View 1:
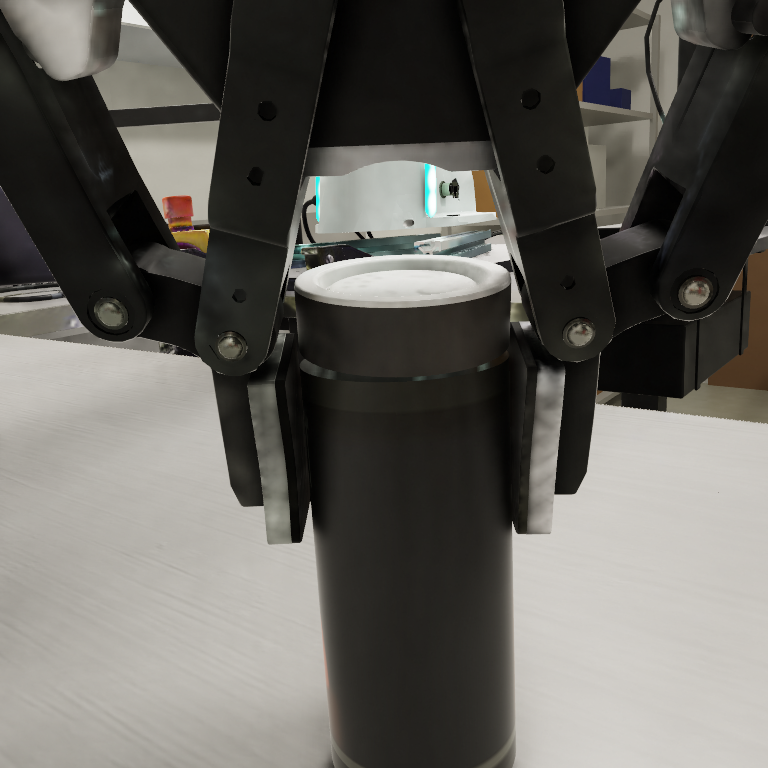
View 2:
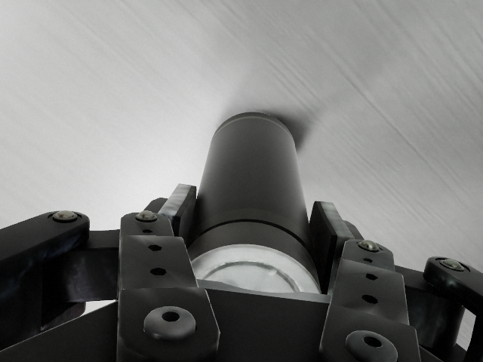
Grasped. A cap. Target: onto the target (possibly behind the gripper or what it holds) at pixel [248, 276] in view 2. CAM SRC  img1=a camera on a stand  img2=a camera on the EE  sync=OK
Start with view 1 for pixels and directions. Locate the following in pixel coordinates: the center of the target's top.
(403, 357)

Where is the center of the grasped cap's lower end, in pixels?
(403, 341)

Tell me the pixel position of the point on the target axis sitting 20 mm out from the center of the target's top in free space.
(398, 252)

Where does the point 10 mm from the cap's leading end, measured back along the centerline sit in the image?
(402, 290)

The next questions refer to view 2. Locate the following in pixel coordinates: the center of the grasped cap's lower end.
(247, 285)

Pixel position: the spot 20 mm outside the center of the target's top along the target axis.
(246, 329)

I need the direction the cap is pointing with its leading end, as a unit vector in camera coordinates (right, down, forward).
[0.04, -0.36, 0.93]

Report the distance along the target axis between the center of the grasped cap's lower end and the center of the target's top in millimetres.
3 mm

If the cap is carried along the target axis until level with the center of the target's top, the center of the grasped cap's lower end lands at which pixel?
(247, 278)

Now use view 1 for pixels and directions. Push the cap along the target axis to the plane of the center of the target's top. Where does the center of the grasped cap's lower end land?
(404, 356)

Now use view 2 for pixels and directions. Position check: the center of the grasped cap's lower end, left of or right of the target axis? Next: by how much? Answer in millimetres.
0 mm

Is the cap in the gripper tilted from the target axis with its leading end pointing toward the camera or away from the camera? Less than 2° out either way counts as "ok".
Away

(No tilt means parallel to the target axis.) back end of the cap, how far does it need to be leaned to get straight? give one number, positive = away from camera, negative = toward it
+7°

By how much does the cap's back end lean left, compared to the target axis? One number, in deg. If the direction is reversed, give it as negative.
1

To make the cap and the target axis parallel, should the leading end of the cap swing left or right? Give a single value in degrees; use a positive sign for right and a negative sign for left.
-1

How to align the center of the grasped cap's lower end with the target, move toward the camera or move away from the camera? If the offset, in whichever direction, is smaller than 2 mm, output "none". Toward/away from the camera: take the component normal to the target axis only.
none
